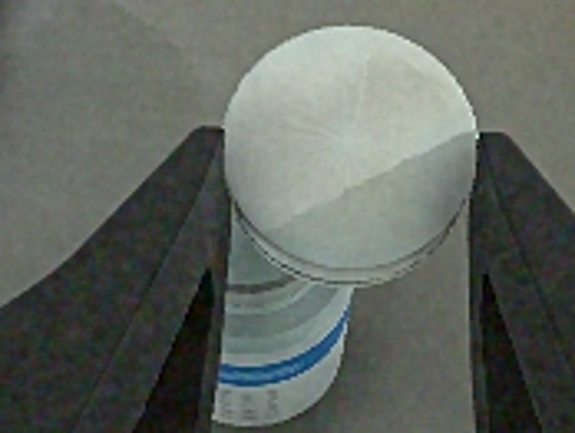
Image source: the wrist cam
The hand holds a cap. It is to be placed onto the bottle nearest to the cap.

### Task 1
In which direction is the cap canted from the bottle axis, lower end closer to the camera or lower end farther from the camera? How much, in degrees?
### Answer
21 degrees farther
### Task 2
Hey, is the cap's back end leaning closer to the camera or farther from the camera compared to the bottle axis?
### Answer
closer
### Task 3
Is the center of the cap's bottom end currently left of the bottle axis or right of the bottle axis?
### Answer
right
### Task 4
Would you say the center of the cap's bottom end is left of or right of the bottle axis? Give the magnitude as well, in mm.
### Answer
11.7 mm right
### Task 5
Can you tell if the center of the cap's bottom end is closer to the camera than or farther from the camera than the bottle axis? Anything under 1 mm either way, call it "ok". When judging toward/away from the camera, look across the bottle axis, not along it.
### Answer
closer
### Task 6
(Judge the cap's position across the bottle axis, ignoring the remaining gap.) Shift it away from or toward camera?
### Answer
Away
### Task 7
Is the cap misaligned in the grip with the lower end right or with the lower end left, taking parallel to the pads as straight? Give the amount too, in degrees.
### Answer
2 degrees left
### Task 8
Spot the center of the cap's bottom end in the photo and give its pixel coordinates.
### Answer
[346, 169]
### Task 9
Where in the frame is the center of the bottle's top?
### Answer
[246, 220]
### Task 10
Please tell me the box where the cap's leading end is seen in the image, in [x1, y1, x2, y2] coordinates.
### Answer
[225, 56, 466, 287]
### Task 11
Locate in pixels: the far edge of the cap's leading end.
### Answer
[348, 56]
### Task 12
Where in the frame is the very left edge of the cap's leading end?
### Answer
[226, 164]
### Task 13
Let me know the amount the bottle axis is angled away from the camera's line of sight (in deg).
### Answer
31
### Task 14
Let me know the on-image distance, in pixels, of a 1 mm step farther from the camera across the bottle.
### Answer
6.7
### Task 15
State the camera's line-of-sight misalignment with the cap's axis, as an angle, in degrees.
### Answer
13
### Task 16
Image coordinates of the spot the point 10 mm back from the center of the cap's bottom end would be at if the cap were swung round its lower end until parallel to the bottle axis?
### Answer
[352, 116]
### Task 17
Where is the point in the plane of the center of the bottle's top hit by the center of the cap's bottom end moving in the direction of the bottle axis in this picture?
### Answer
[339, 234]
